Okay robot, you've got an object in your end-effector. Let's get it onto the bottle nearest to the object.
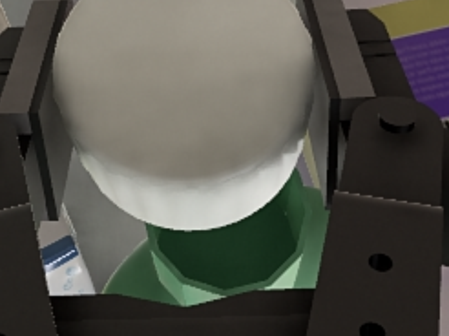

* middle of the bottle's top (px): (226, 210)
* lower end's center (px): (189, 123)
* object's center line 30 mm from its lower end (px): (184, 69)
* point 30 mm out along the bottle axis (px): (225, 161)
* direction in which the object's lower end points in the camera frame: [0.08, 0.41, 0.91]
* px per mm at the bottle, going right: 4.5
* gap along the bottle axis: 0.033 m
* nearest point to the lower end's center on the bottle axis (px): (225, 155)
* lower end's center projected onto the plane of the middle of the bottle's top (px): (195, 181)
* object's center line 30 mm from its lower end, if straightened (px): (182, 49)
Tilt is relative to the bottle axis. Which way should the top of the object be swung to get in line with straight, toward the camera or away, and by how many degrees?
Away from the camera, 7°
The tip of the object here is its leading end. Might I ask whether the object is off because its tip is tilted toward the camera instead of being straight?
No
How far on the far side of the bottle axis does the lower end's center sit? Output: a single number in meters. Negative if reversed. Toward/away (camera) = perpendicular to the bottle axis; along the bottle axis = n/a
0.007
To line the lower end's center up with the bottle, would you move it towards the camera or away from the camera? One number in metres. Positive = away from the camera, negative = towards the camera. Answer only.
-0.007
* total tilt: 7 degrees
